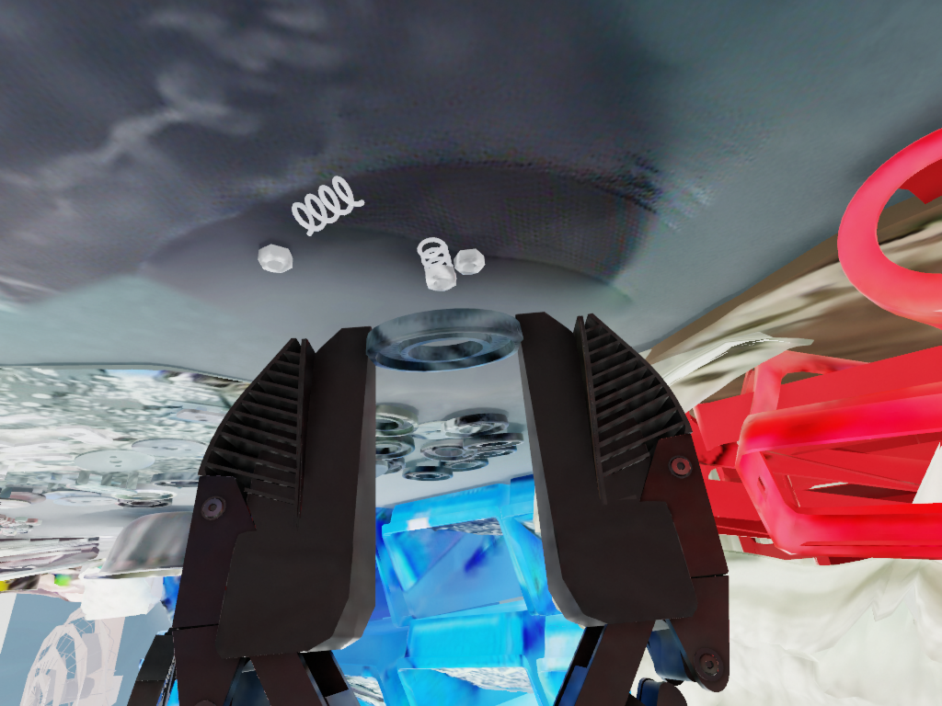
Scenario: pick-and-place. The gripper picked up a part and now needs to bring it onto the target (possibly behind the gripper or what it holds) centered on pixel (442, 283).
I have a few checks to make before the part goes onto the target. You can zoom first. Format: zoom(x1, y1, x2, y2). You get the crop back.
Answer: zoom(310, 210, 560, 460)
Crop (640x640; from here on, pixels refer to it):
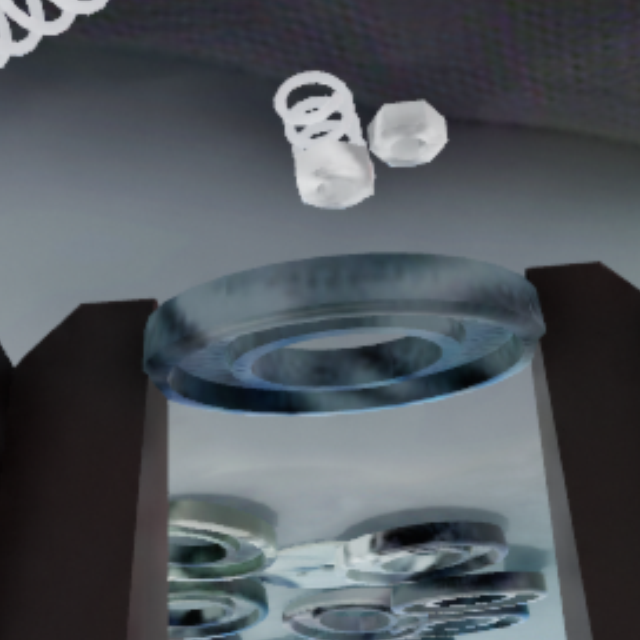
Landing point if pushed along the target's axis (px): (334, 201)
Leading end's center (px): (343, 322)
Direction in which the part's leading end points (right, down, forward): [-0.10, -0.96, 0.25]
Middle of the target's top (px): (337, 190)
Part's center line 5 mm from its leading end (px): (347, 362)

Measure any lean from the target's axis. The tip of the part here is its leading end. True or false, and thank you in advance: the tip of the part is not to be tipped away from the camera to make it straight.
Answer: False

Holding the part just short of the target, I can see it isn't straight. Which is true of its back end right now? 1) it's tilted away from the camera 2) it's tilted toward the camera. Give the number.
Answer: 1
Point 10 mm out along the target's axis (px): (343, 260)

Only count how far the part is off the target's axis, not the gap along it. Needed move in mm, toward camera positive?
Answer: 2.4 mm

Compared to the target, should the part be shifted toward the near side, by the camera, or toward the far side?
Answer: Toward the near side, 2.4 mm.

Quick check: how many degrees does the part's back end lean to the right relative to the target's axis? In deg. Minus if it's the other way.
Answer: 0.8
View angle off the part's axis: 72.9 degrees
